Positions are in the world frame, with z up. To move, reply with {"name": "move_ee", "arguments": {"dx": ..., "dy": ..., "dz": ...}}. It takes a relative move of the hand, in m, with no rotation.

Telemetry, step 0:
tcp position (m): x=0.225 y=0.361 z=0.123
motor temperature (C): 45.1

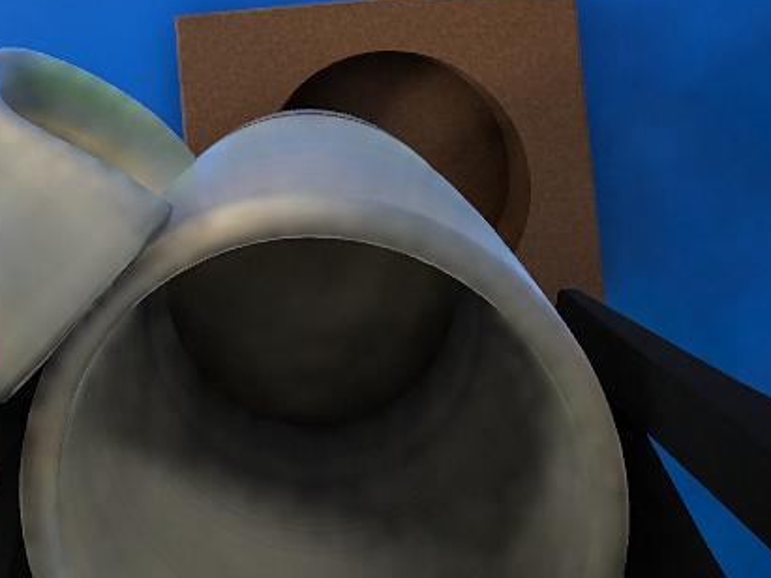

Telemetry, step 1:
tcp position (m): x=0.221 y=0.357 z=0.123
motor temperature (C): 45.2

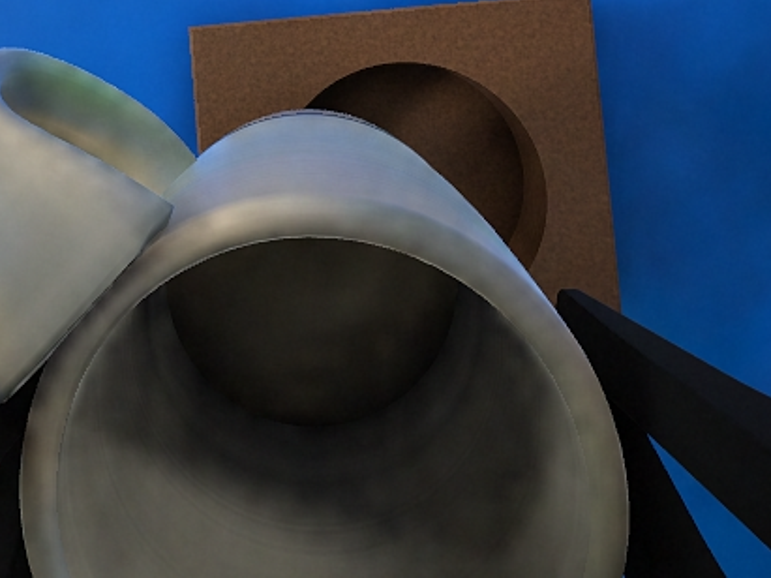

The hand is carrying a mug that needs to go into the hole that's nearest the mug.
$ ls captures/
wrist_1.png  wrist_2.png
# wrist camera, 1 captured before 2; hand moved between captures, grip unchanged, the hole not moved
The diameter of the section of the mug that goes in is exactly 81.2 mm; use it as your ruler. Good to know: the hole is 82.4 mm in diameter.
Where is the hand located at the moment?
x=0.221 y=0.357 z=0.123

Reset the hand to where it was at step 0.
{"name": "move_ee", "arguments": {"dx": 0.004, "dy": 0.004, "dz": 0.000}}
